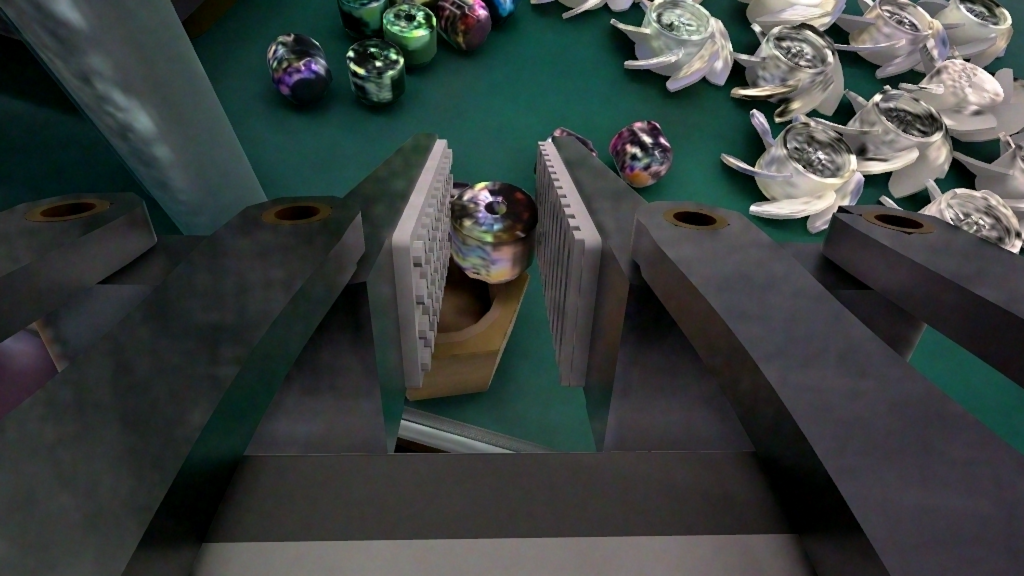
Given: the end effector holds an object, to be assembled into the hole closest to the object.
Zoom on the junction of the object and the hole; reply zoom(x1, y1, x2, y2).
zoom(260, 90, 600, 430)
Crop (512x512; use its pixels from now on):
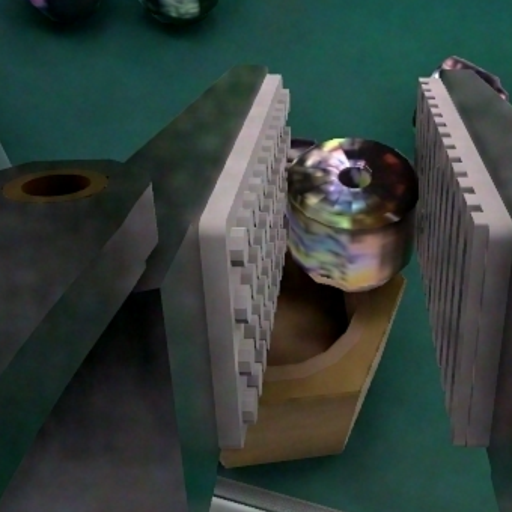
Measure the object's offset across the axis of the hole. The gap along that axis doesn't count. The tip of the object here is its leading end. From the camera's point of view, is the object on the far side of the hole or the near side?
The far side
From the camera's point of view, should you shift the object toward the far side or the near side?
The near side
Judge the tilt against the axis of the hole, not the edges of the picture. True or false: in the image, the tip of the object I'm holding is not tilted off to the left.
True
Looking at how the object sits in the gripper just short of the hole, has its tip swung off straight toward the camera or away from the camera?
Its tip has swung 12° toward the camera.
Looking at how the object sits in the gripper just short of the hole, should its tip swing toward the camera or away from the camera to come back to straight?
Its tip should swing 12° away from the camera.
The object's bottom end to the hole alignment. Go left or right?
left
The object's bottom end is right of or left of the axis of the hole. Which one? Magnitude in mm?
right, 11 mm
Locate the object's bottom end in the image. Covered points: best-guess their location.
(350, 260)
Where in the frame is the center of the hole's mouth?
(275, 289)
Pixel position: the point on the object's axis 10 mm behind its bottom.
(352, 212)
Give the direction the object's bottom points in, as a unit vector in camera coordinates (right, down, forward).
[-0.06, 0.65, 0.76]
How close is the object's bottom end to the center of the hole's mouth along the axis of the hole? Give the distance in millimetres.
3 mm
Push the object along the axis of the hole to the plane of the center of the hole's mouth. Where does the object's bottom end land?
(348, 269)
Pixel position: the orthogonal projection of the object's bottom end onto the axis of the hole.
(275, 280)
